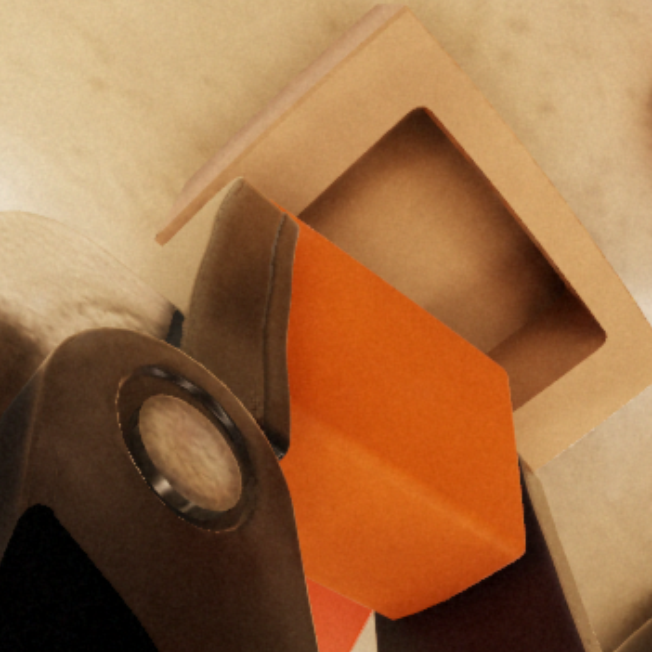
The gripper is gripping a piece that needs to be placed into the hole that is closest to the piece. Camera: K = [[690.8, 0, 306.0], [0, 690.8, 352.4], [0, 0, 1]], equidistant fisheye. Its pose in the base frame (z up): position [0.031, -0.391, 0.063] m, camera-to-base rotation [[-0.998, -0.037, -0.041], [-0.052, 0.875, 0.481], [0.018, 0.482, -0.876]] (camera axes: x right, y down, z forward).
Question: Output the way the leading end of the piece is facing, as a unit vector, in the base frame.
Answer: [-0.13, -0.14, -0.98]
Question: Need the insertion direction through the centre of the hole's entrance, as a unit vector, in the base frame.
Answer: [0.00, 0.00, -1.00]
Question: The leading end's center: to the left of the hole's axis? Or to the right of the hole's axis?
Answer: left
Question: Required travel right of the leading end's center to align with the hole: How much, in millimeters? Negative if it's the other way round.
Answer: 14.9
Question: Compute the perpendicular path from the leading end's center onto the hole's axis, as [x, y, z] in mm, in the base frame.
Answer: [-13.9, -5.2, 0.0]
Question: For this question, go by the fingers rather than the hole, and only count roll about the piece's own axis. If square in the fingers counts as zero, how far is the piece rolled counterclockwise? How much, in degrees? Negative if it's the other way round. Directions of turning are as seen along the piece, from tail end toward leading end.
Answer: 11
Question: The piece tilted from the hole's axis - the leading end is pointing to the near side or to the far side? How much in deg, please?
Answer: 5° to the near side
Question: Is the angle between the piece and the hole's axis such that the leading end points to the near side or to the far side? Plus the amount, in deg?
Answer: 5° to the near side
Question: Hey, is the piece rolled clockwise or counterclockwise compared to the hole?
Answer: counterclockwise
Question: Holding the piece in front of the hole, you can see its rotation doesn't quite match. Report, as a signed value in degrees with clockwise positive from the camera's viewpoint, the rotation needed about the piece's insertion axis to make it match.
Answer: +10 degrees
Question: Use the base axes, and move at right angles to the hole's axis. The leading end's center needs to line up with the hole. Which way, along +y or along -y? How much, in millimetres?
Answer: 5.2 mm -y
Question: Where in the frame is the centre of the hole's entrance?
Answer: (456, 289)
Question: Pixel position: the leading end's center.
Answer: (344, 337)
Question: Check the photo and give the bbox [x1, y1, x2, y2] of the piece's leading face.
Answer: [173, 187, 510, 454]
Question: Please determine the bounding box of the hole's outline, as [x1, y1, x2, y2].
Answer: [271, 101, 610, 440]
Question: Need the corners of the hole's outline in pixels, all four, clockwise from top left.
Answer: (271, 235), (422, 101), (610, 339), (477, 440)
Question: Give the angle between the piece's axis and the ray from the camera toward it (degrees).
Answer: 35
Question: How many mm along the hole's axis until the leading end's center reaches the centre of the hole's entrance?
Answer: 4.0 mm
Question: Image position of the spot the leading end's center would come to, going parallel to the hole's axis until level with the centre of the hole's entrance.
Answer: (342, 322)
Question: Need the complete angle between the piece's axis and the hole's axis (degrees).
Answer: 11
